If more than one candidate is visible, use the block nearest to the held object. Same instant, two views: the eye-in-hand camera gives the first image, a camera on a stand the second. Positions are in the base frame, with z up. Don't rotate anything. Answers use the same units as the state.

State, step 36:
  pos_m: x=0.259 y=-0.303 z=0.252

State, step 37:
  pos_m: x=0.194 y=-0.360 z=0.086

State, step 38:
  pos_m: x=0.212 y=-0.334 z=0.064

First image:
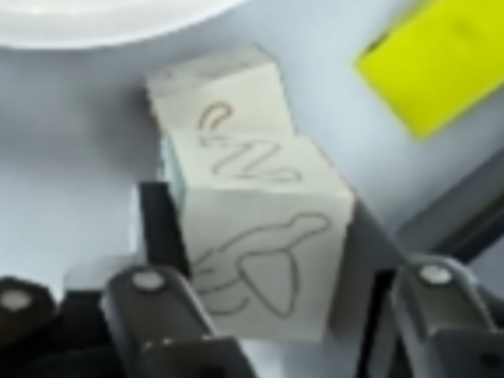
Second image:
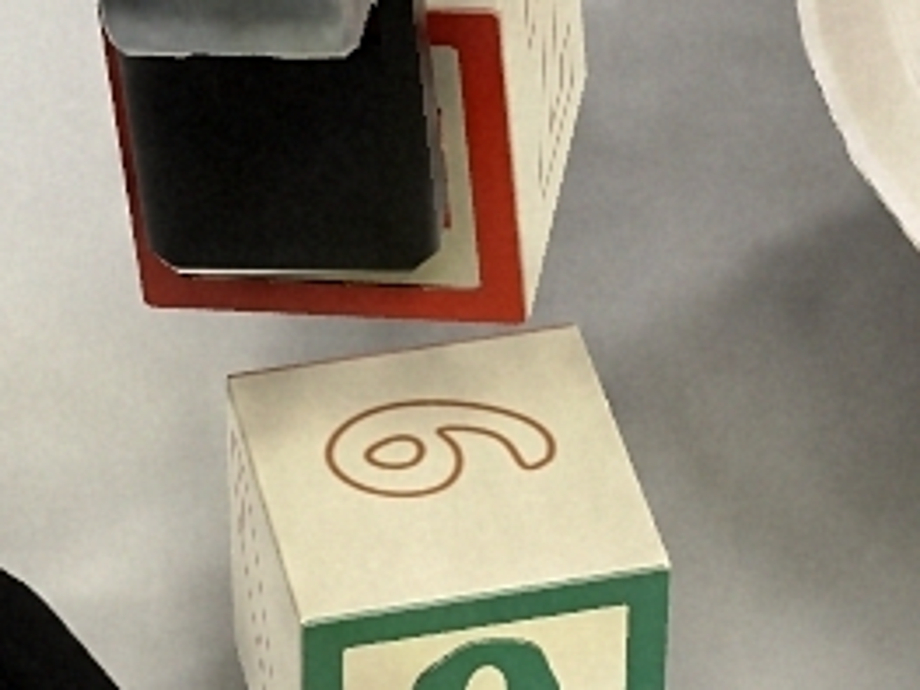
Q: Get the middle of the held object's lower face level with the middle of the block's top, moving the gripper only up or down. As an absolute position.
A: x=0.212 y=-0.334 z=0.039
